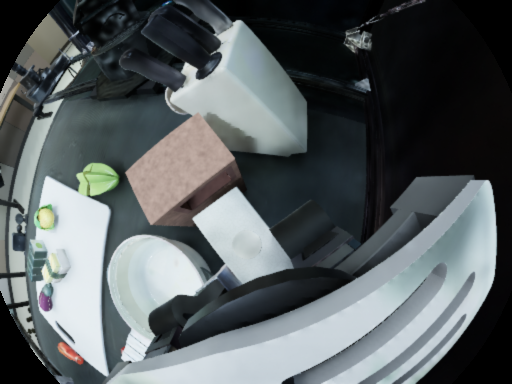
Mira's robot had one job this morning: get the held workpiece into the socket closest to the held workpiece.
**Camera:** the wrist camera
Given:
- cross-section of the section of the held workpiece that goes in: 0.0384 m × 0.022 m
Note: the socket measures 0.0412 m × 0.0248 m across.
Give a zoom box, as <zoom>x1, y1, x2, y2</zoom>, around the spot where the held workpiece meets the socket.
<zoom>160, 100, 350, 290</zoom>
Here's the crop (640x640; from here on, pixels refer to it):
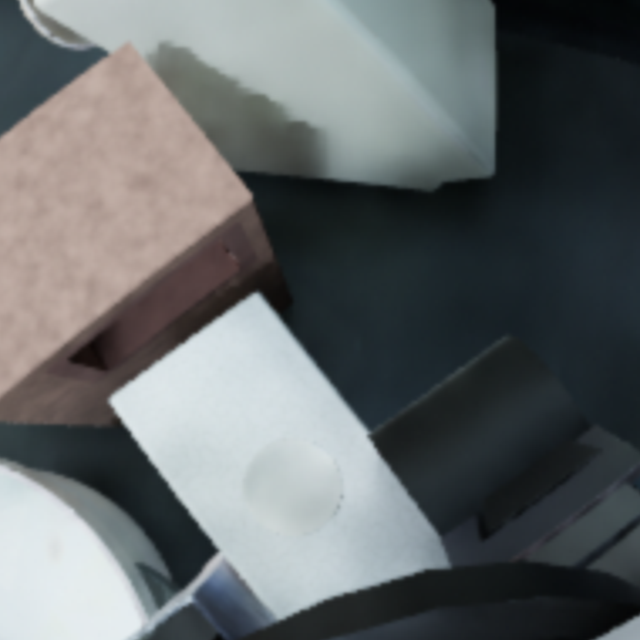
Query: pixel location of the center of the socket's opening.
(158, 311)
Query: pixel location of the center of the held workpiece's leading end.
(187, 353)
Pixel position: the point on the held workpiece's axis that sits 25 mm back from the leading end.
(256, 444)
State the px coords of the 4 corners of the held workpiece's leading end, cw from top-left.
(106, 398), (257, 288), (256, 315), (126, 410)
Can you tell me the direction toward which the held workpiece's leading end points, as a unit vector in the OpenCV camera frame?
[-0.62, -0.77, 0.14]
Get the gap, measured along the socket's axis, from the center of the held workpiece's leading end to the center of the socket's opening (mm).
11.0
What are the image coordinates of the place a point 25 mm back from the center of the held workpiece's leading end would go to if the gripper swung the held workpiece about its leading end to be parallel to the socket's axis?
(255, 445)
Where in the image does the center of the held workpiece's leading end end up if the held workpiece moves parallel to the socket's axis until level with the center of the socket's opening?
(159, 314)
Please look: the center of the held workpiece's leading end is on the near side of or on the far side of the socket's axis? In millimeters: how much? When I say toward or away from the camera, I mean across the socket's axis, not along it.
Unclear from this view: probably between 3.0 mm to the near side and 7.0 mm to the far side. A closer look or another angle would help.
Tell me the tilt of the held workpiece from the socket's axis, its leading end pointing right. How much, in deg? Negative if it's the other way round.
-1
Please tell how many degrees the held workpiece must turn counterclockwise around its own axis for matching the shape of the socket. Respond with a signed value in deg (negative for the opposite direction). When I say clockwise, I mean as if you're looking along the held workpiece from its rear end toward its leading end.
10
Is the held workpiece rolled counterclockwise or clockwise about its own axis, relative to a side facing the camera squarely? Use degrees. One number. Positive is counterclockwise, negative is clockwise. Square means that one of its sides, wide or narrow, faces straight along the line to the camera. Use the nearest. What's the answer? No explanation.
-2
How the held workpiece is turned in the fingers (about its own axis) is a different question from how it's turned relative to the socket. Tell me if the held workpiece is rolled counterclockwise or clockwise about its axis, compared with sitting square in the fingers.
clockwise
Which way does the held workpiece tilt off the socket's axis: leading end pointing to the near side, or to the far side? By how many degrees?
1° to the near side
